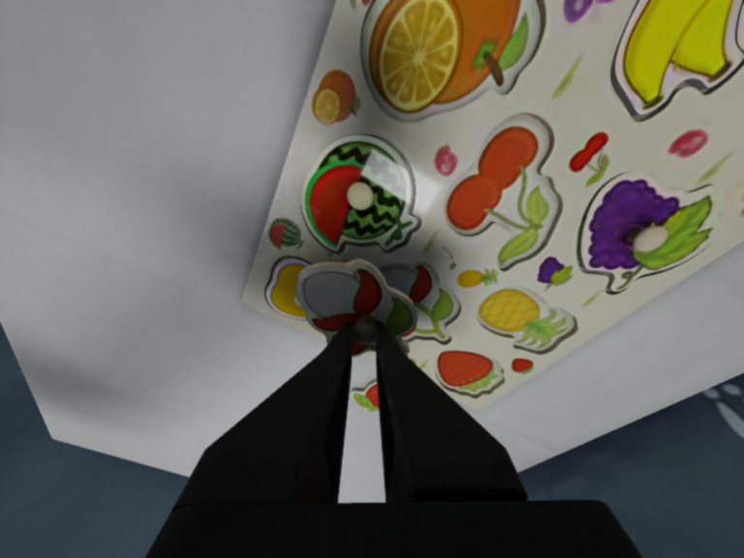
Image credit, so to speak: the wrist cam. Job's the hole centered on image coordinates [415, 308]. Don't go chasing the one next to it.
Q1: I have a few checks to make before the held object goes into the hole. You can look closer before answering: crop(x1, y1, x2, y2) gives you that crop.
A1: crop(220, 110, 540, 430)
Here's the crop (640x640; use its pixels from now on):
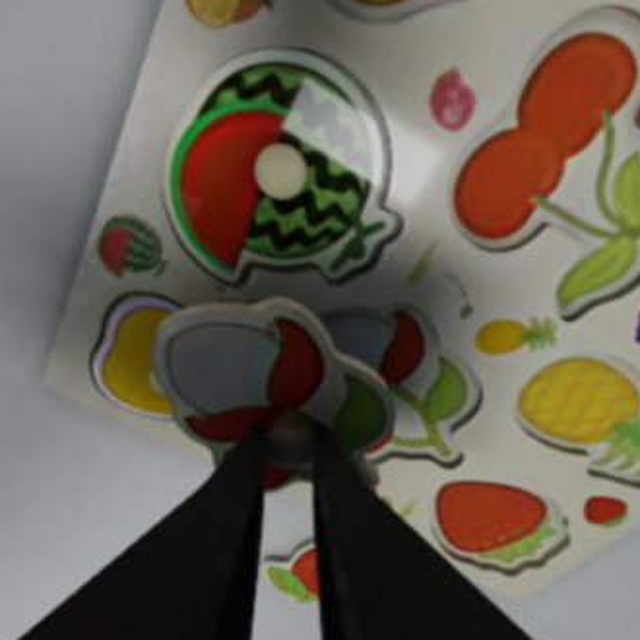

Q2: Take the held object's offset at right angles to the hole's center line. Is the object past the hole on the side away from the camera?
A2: No

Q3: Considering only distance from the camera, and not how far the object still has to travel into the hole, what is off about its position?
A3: It is too close to the camera

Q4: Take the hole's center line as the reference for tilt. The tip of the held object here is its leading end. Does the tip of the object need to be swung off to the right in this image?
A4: Yes.

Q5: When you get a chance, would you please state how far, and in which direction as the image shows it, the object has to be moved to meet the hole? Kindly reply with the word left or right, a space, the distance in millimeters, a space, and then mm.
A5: right 32 mm

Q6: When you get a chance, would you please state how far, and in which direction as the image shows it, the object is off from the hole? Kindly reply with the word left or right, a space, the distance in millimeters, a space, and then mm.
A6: left 32 mm

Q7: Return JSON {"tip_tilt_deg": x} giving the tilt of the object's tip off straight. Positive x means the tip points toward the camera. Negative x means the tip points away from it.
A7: {"tip_tilt_deg": 5.9}

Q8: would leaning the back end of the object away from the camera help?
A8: no

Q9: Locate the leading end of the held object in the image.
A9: (284, 407)

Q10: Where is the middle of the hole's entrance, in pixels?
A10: (391, 395)

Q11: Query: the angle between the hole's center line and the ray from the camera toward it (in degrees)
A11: 37.2

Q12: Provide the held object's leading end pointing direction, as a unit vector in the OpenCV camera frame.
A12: [-0.01, -0.57, 0.82]

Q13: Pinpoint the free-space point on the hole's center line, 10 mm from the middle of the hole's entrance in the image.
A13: (394, 414)

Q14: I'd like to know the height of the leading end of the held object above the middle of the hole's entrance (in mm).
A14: 30

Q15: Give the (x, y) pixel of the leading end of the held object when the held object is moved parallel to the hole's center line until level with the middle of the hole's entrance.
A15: (294, 349)
